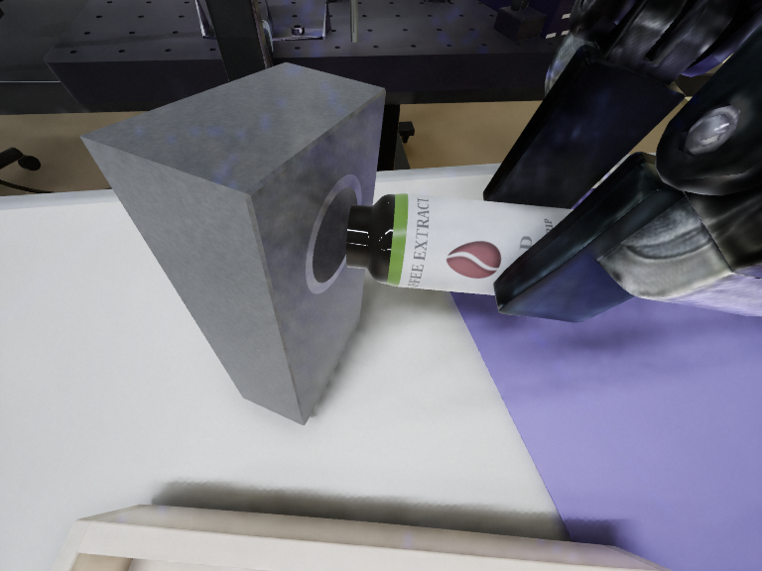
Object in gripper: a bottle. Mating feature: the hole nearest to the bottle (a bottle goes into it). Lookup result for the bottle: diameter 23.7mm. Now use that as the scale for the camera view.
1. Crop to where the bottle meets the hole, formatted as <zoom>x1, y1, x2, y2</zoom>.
<zoom>250, 90, 570, 410</zoom>
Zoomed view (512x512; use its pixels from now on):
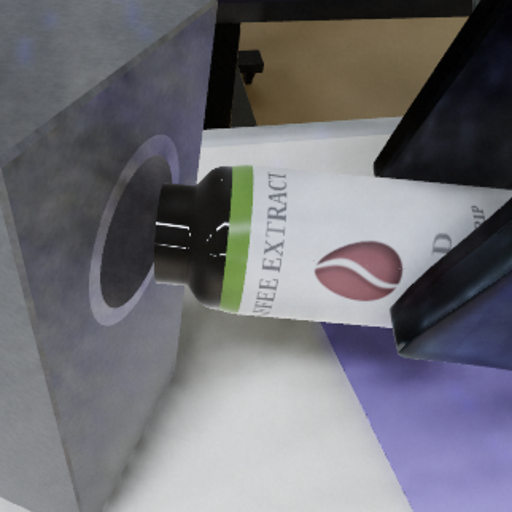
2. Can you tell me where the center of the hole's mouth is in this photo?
(139, 234)
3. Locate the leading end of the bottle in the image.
(160, 233)
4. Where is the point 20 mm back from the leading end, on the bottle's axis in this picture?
(283, 244)
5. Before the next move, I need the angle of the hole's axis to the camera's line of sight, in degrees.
70.7
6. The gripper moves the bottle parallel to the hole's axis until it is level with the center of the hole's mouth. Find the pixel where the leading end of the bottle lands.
(139, 226)
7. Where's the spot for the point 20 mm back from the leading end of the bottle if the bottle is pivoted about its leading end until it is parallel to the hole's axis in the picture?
(278, 274)
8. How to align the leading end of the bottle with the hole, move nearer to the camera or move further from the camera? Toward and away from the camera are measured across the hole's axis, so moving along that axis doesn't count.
further
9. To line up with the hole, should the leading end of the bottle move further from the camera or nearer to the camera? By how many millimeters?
1.6 mm further
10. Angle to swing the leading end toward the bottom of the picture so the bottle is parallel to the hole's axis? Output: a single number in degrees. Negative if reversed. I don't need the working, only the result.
-14.0
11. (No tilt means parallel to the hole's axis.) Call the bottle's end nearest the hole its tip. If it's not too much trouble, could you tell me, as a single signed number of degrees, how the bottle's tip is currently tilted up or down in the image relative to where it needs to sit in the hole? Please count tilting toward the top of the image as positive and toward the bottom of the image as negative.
-14.0°
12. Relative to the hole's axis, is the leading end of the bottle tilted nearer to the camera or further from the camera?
nearer
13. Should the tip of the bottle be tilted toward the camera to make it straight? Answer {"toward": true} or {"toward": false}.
{"toward": false}
